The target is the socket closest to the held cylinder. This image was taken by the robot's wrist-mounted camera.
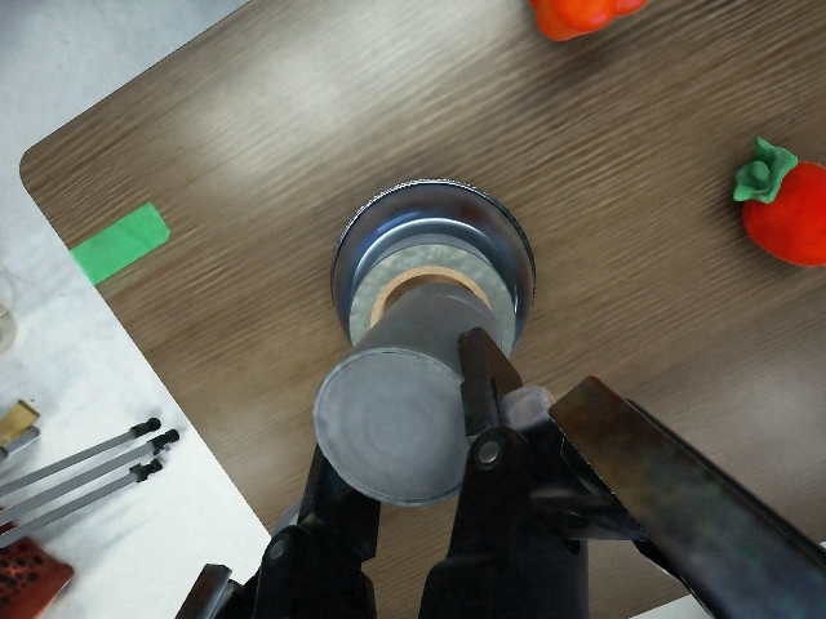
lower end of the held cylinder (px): [441, 340]
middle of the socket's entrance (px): [431, 326]
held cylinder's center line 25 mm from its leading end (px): [427, 367]
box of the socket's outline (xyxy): [378, 274, 485, 376]
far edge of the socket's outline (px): [433, 377]
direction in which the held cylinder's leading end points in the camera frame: [0.22, -0.28, 0.93]
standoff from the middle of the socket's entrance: 28.1 mm
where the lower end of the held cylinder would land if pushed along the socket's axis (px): [439, 320]
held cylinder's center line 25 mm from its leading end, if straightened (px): [442, 365]
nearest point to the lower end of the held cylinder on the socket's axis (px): [431, 348]
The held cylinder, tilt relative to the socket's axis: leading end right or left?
right
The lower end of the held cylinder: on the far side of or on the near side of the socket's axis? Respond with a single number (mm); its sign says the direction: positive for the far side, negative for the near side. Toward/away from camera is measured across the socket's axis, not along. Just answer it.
-2.8
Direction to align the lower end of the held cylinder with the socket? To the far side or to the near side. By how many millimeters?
far side, 2.8 mm
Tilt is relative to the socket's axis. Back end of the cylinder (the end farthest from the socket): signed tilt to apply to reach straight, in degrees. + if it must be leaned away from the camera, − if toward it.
-2°
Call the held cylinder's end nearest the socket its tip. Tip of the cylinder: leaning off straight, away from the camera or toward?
Toward
